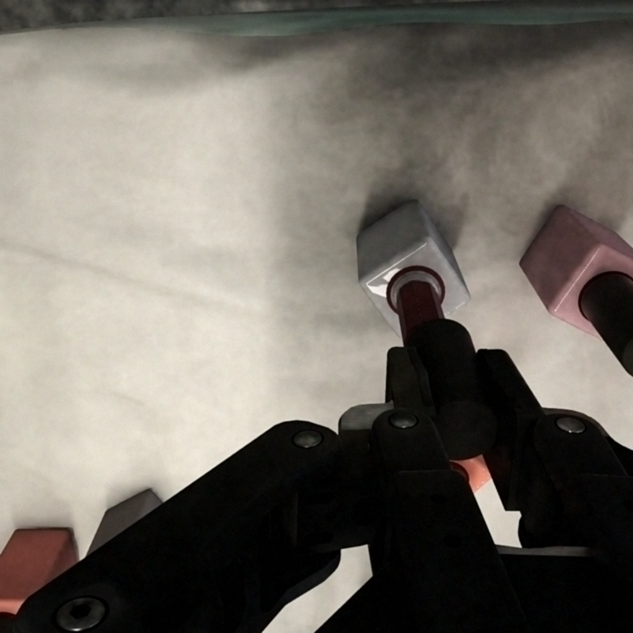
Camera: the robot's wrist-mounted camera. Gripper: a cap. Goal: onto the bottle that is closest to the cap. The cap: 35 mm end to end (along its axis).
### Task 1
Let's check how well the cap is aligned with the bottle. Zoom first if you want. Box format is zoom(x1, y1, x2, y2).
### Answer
zoom(310, 260, 540, 490)
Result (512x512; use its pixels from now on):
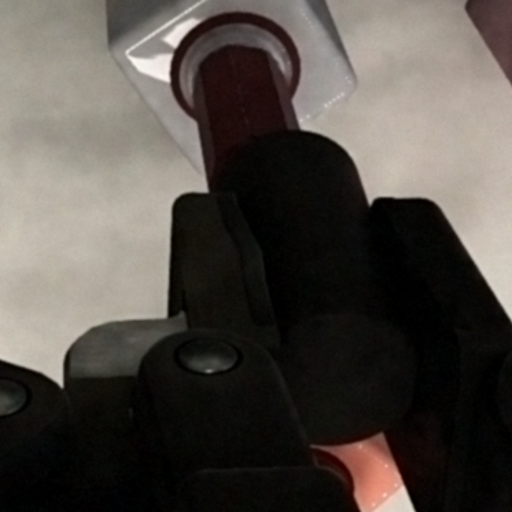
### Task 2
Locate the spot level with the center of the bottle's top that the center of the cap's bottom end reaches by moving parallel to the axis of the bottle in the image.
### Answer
(279, 162)
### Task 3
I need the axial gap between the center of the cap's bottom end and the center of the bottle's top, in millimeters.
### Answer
7
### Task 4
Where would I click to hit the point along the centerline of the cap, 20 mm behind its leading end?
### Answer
(312, 293)
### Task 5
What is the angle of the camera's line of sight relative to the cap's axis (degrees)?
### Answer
33.2
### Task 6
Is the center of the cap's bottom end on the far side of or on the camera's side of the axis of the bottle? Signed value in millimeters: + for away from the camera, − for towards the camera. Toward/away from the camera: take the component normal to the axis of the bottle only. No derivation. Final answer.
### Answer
-2
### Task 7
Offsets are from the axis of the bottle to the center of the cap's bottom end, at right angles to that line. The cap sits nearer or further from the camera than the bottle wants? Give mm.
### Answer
Nearer, 2 mm.
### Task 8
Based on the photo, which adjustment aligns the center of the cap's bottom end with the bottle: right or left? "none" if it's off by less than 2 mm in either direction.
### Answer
left
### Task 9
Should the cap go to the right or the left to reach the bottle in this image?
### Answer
The left
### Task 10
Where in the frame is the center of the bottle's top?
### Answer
(260, 181)
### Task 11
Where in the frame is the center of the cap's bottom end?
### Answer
(286, 191)
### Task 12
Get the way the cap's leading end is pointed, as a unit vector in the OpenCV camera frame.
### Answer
[0.02, -0.50, 0.87]
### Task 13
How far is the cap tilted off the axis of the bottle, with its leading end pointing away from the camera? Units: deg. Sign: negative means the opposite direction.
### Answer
-3.9
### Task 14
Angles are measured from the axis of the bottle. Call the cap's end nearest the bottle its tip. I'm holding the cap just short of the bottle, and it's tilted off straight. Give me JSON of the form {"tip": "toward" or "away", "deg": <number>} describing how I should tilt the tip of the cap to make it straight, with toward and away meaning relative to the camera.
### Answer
{"tip": "away", "deg": 3.9}
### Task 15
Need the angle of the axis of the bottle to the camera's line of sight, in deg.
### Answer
28.7
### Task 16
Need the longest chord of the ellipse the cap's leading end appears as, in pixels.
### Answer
147
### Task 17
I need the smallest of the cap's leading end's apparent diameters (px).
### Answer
121
